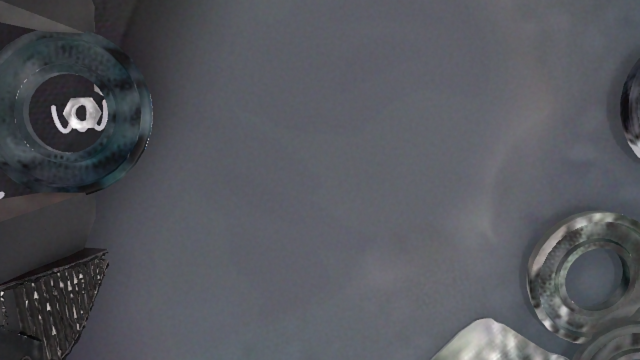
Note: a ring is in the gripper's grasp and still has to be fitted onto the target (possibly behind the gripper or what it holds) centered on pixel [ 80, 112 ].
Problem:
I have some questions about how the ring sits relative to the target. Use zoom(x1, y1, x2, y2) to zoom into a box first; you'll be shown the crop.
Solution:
zoom(0, 0, 240, 240)
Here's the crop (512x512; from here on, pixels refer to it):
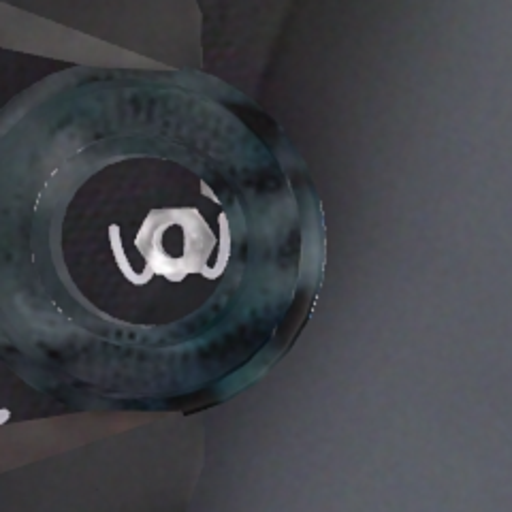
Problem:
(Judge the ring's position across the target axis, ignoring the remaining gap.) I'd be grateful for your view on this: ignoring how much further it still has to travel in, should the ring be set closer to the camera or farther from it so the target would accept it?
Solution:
closer
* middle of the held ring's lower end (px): (149, 241)
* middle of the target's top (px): (171, 239)
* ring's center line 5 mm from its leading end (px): (140, 240)
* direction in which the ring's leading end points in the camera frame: [-0.14, -0.08, 0.99]
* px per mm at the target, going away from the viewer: 7.4
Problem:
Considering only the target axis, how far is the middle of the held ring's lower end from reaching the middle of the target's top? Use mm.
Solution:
Can't tell exactly when looking along the axis: probably 0 to 21 mm. A look from the side would settle it.
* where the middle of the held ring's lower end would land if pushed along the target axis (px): (157, 242)
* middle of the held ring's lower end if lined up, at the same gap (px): (163, 239)
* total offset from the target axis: 1.8 mm
